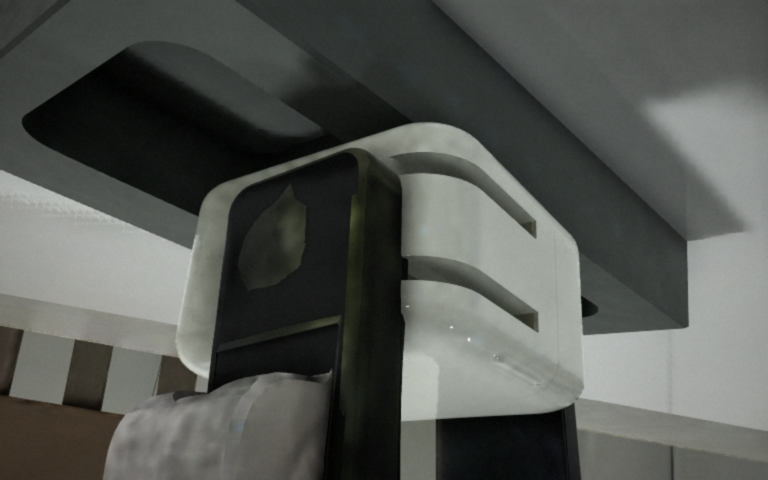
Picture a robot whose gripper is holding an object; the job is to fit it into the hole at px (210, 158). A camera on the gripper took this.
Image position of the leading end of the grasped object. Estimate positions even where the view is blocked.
(396,209)
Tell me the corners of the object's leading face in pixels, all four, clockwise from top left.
(199,181), (447,100), (579,236), (365,275)
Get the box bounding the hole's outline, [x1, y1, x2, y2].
[5, 24, 417, 235]
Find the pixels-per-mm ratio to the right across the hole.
6.5
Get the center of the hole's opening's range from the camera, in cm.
11.5 cm
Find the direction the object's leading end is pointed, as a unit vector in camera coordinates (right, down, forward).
[0.07, -0.91, 0.40]
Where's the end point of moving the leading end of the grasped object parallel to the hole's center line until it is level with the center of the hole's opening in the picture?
(400,184)
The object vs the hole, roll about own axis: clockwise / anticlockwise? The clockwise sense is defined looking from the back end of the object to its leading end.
clockwise
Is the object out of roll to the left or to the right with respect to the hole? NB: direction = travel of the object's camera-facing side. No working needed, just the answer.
right
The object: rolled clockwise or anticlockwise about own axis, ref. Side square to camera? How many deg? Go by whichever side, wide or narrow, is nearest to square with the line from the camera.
anticlockwise, 35.4 degrees
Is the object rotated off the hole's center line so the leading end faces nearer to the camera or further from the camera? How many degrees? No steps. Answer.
further, 2.9 degrees
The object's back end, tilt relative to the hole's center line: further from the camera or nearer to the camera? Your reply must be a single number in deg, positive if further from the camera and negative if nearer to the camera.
-2.9
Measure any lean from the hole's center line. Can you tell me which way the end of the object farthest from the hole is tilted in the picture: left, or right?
Right
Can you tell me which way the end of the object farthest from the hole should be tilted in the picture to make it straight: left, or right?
Left
